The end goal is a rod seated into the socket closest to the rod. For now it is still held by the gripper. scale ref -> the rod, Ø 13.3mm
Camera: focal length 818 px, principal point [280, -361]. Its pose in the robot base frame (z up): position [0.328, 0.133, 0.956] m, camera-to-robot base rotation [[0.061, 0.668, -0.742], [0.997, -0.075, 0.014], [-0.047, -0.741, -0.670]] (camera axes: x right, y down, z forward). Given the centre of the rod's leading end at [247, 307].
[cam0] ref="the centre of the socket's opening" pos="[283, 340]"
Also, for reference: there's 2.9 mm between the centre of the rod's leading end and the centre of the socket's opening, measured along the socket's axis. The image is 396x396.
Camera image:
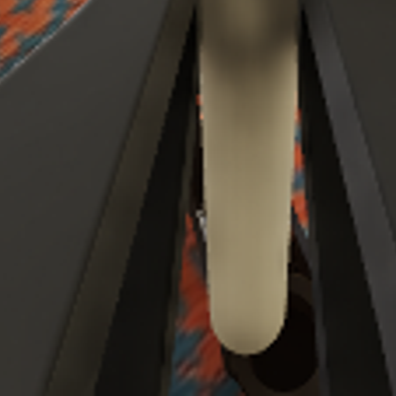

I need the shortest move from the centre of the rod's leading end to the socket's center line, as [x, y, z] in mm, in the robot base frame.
[4.5, 6.0, 0.0]
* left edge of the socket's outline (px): [245, 340]
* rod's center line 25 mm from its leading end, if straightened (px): [235, 276]
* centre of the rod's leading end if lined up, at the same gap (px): [283, 337]
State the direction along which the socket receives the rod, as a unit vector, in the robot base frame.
[0.00, 0.00, -1.00]
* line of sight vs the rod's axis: 21.5 deg
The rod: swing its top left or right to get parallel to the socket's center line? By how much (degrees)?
3.9 deg left
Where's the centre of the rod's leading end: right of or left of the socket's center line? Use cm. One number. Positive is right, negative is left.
-0.63
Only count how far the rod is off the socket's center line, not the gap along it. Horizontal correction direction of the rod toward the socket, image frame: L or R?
R
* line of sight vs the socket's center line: 7.6 deg
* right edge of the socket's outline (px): [322, 339]
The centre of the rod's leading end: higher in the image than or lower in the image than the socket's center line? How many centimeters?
0.41 cm higher
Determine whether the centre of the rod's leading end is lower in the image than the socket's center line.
no
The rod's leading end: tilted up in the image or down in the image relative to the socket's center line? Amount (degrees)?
12.9 deg down
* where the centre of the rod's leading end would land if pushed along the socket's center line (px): [248, 310]
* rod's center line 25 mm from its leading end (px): [248, 234]
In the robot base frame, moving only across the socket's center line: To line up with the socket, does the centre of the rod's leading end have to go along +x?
yes
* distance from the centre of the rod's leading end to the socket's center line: 0.75 cm
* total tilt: 13.5 deg
